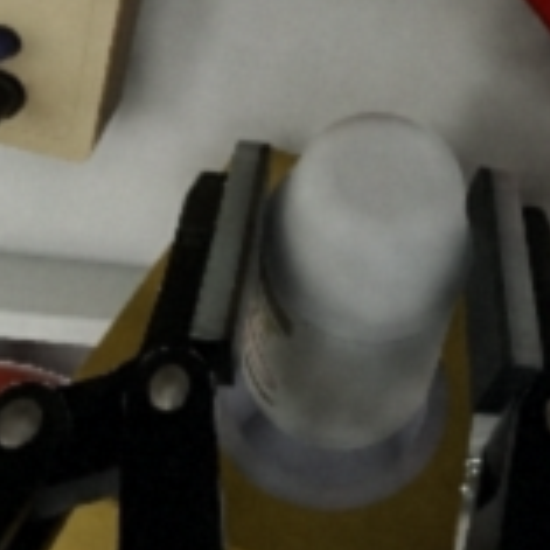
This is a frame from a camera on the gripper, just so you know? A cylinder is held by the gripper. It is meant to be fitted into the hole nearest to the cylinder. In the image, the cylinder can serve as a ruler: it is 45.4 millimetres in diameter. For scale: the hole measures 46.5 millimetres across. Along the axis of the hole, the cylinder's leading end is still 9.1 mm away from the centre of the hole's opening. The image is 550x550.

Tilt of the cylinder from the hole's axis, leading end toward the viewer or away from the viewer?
Away
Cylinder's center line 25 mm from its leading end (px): (352, 289)
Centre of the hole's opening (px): (329, 377)
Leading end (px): (339, 337)
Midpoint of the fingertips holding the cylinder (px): (370, 174)
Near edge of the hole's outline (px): (310, 481)
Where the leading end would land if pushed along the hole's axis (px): (335, 364)
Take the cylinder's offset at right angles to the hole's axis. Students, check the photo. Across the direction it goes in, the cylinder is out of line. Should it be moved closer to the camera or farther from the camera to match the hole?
Closer
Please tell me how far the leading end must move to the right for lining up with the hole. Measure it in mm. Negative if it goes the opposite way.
-0.8
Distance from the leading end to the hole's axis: 3.7 mm
